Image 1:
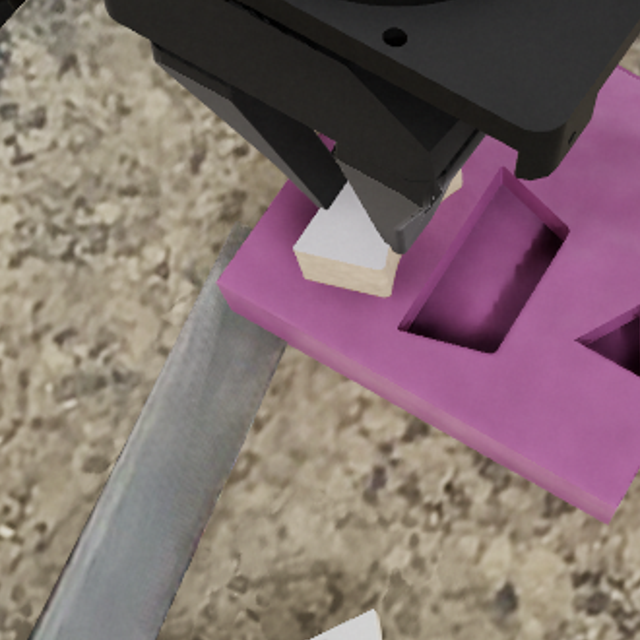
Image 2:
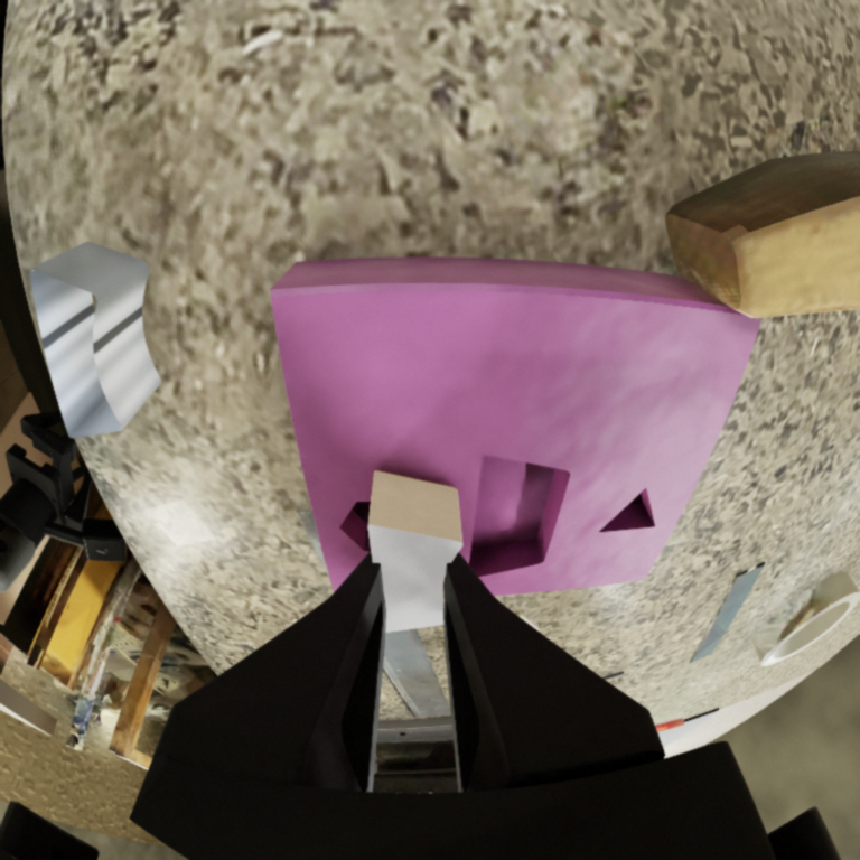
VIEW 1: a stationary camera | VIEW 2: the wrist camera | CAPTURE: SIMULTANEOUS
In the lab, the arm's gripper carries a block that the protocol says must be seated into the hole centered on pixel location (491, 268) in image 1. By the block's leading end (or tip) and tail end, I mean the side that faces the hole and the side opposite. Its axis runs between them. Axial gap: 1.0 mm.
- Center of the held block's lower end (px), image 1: (391, 220)
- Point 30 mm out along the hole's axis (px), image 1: (492, 219)
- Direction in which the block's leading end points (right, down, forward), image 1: [-0.06, 0.27, 0.96]
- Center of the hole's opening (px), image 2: (516, 524)
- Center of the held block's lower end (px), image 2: (417, 535)
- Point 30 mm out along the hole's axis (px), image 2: (536, 615)
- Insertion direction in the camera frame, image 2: [-0.03, -0.59, 0.81]
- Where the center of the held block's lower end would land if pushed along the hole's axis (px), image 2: (417, 532)
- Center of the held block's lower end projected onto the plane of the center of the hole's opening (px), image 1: (391, 222)
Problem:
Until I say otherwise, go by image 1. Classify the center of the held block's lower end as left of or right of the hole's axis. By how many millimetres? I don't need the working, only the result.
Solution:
24.0 mm left
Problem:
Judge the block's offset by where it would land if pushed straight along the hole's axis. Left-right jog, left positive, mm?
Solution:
-24.0 mm
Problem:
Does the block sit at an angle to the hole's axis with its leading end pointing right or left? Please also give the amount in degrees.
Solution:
0.4° right
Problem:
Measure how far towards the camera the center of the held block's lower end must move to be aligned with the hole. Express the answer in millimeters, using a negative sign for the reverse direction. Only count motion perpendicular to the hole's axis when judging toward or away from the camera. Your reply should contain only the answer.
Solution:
14.3
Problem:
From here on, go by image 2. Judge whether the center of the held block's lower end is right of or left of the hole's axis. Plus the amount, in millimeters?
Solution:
27.9 mm left
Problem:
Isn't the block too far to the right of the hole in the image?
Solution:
No
